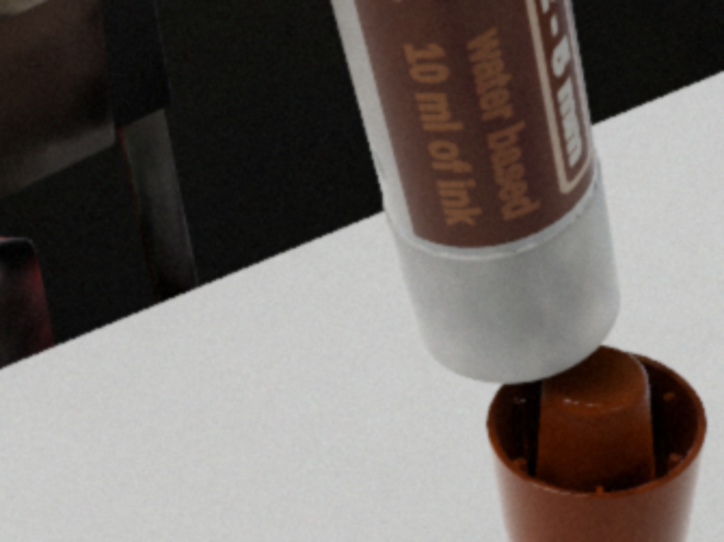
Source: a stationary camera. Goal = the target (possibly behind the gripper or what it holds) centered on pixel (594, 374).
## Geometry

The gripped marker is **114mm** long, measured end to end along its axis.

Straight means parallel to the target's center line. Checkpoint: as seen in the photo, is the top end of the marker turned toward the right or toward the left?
left
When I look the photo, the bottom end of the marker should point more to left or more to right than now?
left
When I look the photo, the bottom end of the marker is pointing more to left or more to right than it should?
right
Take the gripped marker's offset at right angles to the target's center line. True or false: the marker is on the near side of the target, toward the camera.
False
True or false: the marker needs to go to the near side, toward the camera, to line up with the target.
True
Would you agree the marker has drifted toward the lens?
No
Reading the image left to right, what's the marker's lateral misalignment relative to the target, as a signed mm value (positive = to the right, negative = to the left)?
-6 mm
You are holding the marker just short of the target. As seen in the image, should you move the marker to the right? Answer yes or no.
Yes
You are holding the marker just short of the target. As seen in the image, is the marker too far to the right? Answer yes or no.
No
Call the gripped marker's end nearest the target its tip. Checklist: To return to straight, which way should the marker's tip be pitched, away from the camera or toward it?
The tip should be pitched 5.2° toward the camera.
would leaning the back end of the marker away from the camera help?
yes
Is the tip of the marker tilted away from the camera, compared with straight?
Yes
